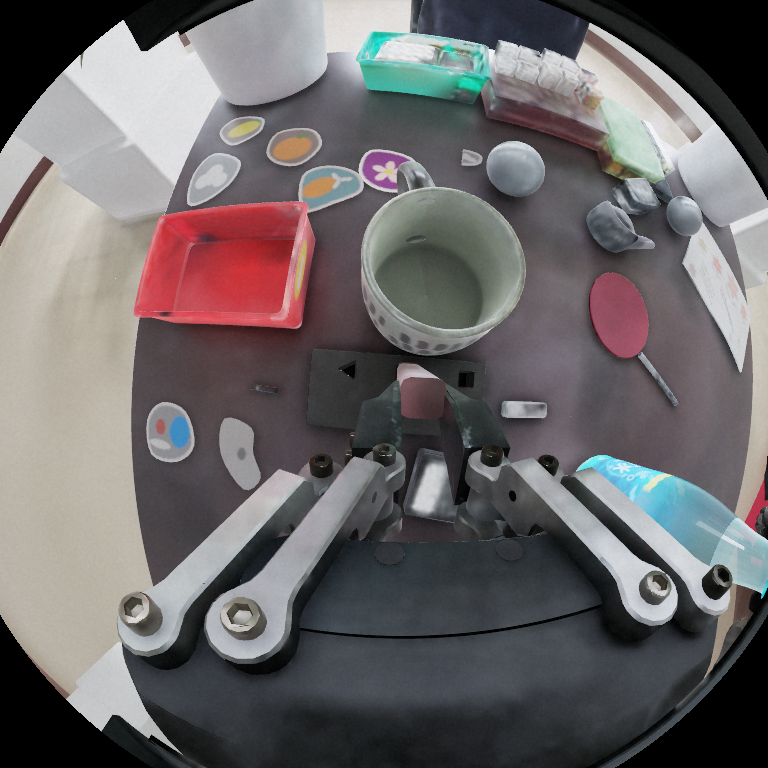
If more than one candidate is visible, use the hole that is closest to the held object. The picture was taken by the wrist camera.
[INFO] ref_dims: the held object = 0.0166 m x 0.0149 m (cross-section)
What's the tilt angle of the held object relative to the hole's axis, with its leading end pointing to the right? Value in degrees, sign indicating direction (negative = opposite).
2.3

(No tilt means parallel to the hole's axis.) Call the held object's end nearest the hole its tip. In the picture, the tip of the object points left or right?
right

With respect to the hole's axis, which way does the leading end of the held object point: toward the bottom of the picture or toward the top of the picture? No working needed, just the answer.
up

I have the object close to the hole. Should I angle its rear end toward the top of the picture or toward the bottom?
Top

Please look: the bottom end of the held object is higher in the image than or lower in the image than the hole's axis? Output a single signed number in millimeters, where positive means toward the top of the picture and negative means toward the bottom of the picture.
0.0

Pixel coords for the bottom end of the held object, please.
(408, 373)

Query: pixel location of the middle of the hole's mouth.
(408, 374)

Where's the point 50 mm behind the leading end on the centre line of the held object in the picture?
(412, 380)

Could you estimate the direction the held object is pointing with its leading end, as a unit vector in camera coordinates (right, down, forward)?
[0.03, -0.11, 0.99]

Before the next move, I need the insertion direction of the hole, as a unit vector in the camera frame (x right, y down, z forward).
[-0.01, 0.01, 1.00]

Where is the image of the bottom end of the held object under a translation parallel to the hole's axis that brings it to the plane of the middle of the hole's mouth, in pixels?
(408, 374)

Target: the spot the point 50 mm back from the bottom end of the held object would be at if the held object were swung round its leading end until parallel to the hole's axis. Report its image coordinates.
(416, 369)
